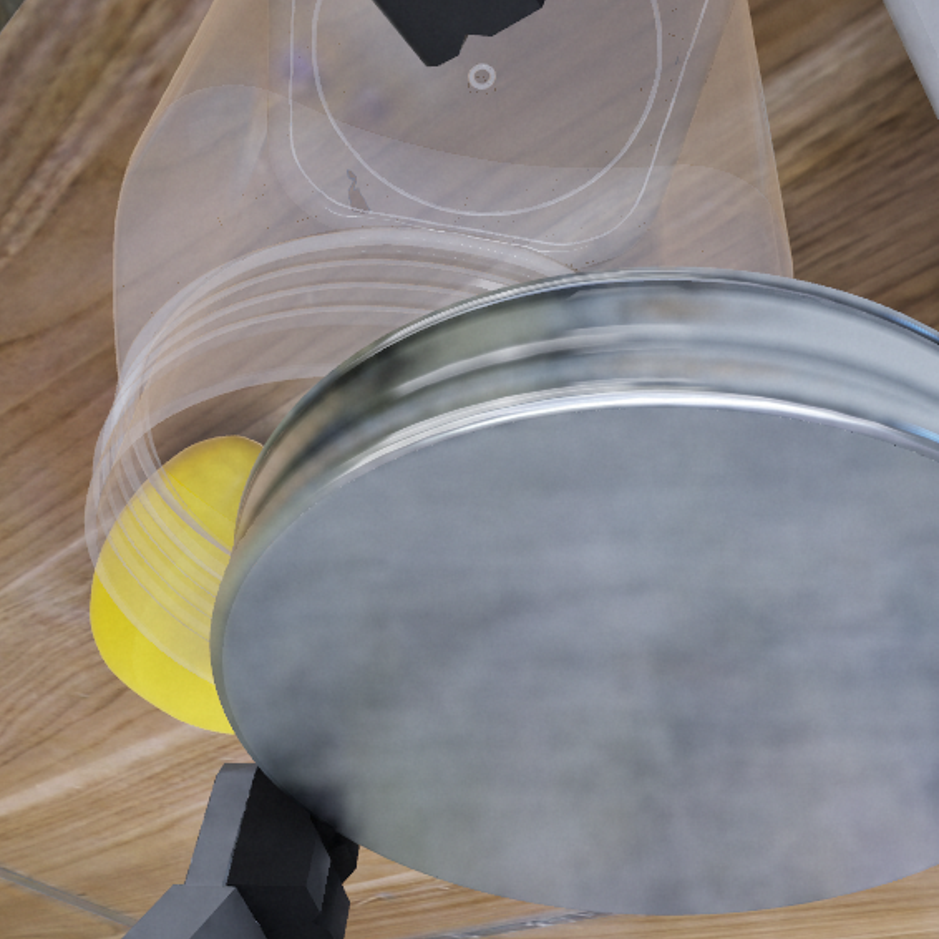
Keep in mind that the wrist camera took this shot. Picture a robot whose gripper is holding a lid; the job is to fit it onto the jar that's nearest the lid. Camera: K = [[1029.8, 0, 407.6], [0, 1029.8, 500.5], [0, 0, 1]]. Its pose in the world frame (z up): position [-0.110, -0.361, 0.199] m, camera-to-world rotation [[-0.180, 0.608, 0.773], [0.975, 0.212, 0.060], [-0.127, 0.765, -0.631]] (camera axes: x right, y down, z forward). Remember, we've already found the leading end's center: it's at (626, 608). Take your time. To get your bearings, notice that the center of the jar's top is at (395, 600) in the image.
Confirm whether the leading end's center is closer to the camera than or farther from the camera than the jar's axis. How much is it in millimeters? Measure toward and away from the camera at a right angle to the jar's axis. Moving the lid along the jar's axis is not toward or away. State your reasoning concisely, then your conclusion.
Leading end at (626, 608), jar at (395, 600)
Gap along the axis ≈ 6.2 mm
Pushed straight on, it lands at (625, 561)
Its miss has a component of 59.4 px closer to the camera
Scale that way ≈ 5.03 px/mm
Offset = 59.4 / 5.03 = 11.8 mm
Answer: closer, 11.8 mm

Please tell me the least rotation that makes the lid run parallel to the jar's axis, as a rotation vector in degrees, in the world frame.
[0, 6, 0]

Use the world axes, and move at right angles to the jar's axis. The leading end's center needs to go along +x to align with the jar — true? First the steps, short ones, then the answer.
Move right ≈ -25.9 mm, along [-0.21, 0.98, 0.00]
Move farther from the camera ≈ 11.8 mm, along [0.98, 0.21, 0.00]
x: -25.9 × -0.21 + 11.8 × 0.98 = 17.0 mm
Answer: yes

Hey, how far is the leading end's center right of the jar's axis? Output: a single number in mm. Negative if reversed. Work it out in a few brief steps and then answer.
Leading end at (626, 608), jar at (395, 600)
Gap along the axis ≈ 6.2 mm
Pushed straight on, it lands at (625, 561)
Its miss has a component of 225.5 px right
Scale that way ≈ 8.71 px/mm
Offset = 225.5 / 8.71 = 25.9 mm
Answer: +25.9

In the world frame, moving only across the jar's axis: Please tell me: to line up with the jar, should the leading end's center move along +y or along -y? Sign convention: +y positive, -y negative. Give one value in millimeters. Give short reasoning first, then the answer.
Move right ≈ -25.9 mm, along [-0.21, 0.98, 0.00]
Move farther from the camera ≈ 11.8 mm, along [0.98, 0.21, 0.00]
y: -25.9 × 0.98 + 11.8 × 0.21 = -22.9 mm
Answer: -22.9

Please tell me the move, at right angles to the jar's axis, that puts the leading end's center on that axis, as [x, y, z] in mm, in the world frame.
[16.9, -22.9, 0.0]

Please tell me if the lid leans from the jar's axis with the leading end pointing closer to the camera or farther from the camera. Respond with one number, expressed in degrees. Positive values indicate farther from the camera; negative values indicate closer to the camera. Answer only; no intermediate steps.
+6
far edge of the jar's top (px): (404, 744)
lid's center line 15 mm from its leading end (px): (631, 729)
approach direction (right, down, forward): [0.13, -0.77, 0.63]
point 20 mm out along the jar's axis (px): (370, 751)
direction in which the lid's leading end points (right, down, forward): [0.12, -0.70, 0.71]
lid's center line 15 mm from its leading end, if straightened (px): (627, 737)
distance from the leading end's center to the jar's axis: 28.4 mm
